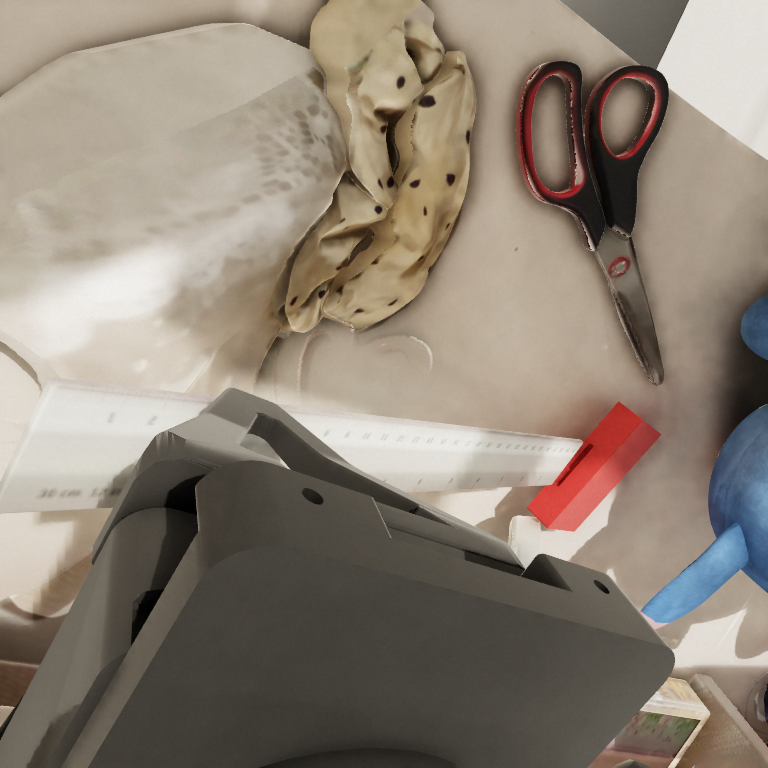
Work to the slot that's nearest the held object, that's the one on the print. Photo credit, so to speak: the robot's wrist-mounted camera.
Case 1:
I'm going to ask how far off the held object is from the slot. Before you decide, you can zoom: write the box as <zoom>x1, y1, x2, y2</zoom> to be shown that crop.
<zoom>460, 330, 640, 510</zoom>
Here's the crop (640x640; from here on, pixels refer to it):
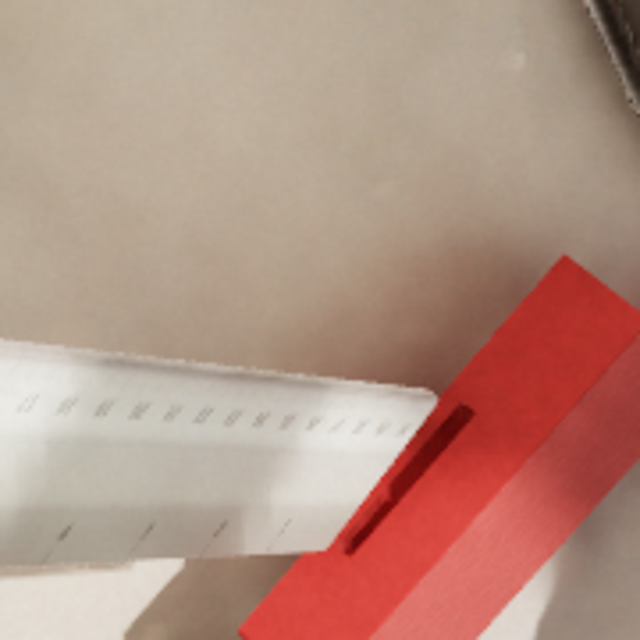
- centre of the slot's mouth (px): (405, 480)
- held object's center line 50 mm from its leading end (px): (261, 468)
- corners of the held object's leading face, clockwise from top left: (429, 388), (442, 398), (325, 552), (313, 542)
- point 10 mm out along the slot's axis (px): (386, 472)
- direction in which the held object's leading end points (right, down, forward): [0.58, 0.11, 0.81]
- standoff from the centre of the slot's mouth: 21.0 mm
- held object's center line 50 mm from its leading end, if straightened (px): (266, 429)
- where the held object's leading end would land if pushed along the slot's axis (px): (416, 486)

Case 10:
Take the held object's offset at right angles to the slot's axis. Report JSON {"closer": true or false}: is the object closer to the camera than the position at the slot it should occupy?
{"closer": true}

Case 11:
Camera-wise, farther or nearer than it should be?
Nearer

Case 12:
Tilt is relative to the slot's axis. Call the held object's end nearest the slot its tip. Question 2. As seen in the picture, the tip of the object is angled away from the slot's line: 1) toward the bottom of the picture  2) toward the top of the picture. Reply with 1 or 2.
2

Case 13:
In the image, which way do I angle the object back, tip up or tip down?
Tip down
